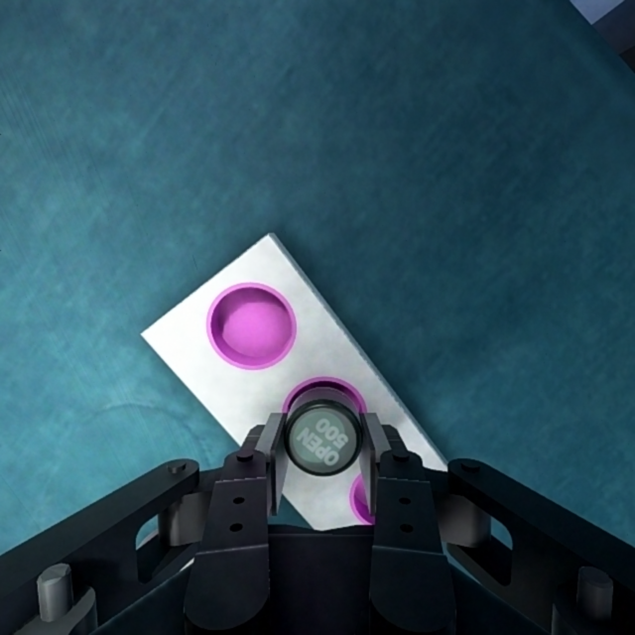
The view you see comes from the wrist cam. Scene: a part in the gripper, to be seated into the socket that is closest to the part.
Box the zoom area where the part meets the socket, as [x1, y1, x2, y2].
[280, 340, 410, 470]
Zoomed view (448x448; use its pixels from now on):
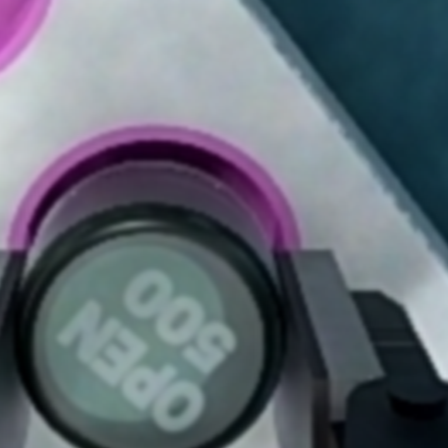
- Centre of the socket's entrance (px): (154, 263)
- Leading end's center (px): (151, 279)
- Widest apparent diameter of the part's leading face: 247 px
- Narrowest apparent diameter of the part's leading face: 238 px
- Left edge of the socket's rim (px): (21, 269)
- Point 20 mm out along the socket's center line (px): (158, 352)
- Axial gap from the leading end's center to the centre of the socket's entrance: 0.37 cm
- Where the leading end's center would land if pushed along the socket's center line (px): (150, 264)
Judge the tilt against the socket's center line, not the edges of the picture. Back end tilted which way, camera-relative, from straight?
Toward the camera.
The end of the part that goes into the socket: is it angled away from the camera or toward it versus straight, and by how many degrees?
Away from the camera, 7.7°
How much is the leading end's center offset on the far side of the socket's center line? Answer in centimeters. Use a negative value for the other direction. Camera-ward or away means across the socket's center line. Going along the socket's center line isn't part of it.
0.02
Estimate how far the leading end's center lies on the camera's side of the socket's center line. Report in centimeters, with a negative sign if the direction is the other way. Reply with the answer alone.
-0.02
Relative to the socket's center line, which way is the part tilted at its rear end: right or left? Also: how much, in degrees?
1.2 deg left
